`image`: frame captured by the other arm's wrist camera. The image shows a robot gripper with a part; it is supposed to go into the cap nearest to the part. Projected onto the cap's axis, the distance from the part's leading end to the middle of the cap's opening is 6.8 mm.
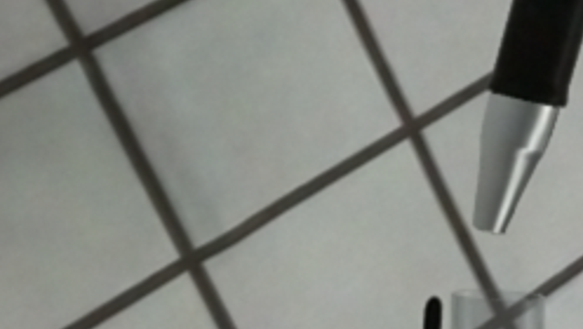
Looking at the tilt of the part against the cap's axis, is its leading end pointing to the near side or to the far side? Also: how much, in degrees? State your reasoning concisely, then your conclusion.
If it were straight, the part would be seen about 87° from end-on
It's seen about 83° from end-on
Its tail end leans 87 - 83 = 4° to the near side, so its leading end points to the far side
=> Far side, 4 degrees

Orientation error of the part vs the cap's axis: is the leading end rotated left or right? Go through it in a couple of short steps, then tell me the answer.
Leading end at x=487, y=231
20 mm back along its center line: x=536, y=57
If it were straight, that would be at x=488, y=53
The difference has a component of 47.4 px right
At about 9.6 px/mm, that's 47.4 / 9.6 = 4.9 mm
Its tail end leans asin(4.9 / 20) = 14° that way, so its leading end points left
=> Left

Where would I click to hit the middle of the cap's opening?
x=496, y=294

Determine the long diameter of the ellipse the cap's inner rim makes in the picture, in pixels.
87 px

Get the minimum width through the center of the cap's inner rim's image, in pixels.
9 px

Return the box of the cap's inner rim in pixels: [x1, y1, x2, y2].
[454, 289, 541, 299]

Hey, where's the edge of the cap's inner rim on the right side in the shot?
x=541, y=296

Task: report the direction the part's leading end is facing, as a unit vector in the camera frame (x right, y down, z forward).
[-0.22, 0.96, 0.15]

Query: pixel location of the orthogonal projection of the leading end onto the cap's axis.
x=497, y=232

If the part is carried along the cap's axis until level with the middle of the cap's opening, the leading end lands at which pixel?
x=486, y=291

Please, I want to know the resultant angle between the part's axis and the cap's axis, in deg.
15 degrees
